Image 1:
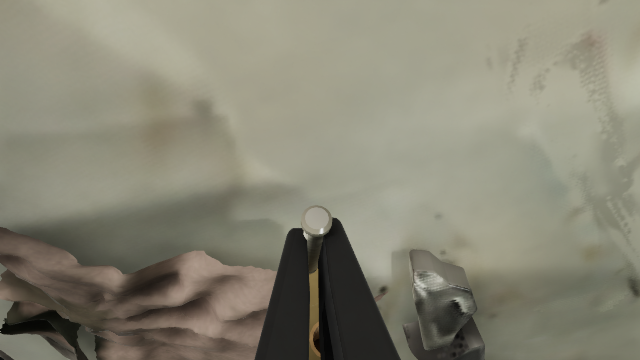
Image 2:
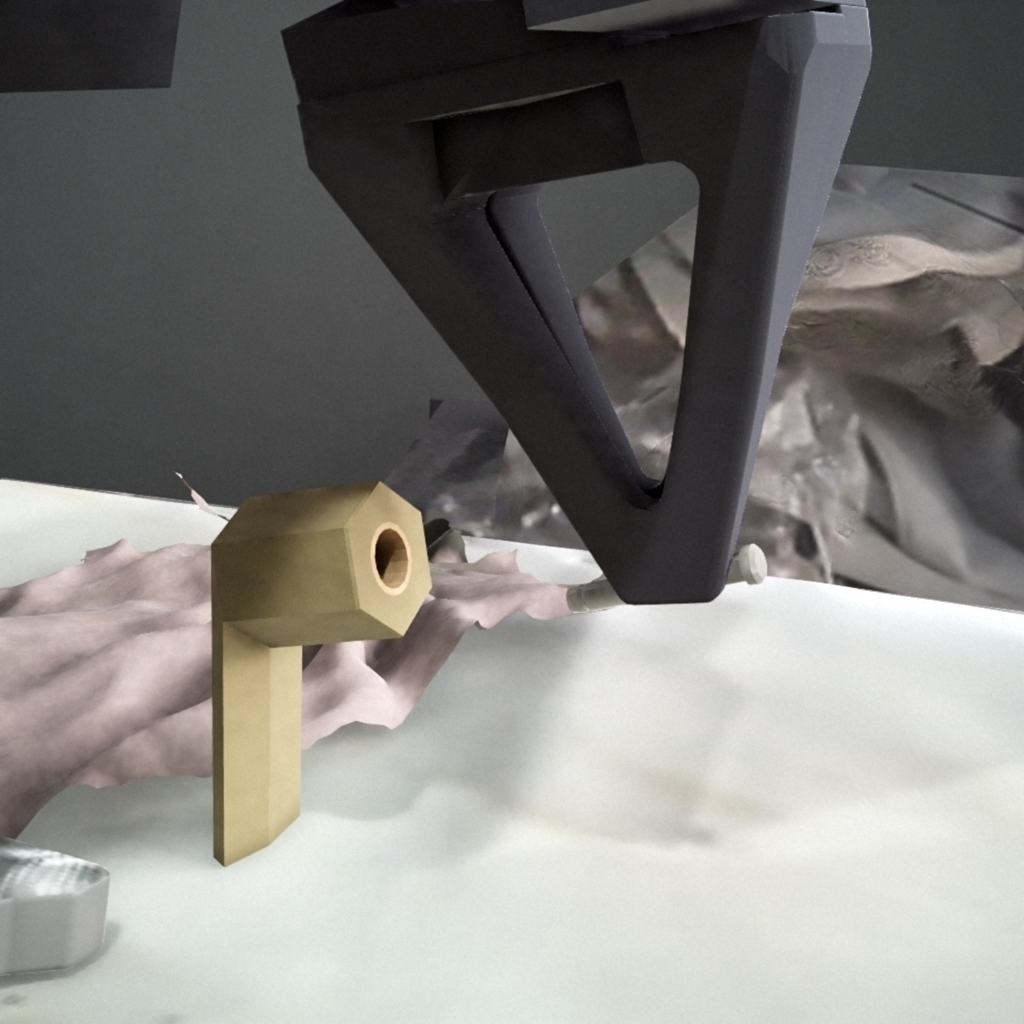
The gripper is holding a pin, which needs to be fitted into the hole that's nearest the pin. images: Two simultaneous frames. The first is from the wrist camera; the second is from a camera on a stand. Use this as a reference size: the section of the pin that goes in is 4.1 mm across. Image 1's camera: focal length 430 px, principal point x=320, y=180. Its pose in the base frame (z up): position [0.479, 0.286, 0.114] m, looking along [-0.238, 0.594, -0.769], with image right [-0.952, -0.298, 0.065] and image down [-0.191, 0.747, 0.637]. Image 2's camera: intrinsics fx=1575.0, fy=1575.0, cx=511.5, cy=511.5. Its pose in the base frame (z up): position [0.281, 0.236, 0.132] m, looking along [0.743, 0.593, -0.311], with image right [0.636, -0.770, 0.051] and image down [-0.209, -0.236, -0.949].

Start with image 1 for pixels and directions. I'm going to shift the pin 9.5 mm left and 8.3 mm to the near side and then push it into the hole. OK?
No. That move goes the wrong way. Tilt the pin's rear end 5° to the far side, pivoting on its leading end. Shift the pin 9.5 mm right and 8.3 mm to the near side. Then guide it straight in.
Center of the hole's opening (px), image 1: x=329, y=338
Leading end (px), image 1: x=309, y=267
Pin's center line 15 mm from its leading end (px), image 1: x=312, y=245
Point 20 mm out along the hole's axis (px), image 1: x=338, y=317
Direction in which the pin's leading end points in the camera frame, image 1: [-0.07, 0.47, 0.88]
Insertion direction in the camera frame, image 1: [-0.08, 0.55, 0.83]
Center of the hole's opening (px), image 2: x=391, y=558
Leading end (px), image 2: x=572, y=600
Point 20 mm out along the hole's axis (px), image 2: x=509, y=545
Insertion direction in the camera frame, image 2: [-0.87, 0.11, 0.47]
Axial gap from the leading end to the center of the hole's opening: 24.3 mm
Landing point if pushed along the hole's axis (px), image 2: x=429, y=613
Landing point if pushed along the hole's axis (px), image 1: x=303, y=299

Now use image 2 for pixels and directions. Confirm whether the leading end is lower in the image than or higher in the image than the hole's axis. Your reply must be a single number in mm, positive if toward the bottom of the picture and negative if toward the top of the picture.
8.7

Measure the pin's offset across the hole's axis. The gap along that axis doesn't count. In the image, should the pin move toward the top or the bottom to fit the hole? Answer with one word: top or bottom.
top
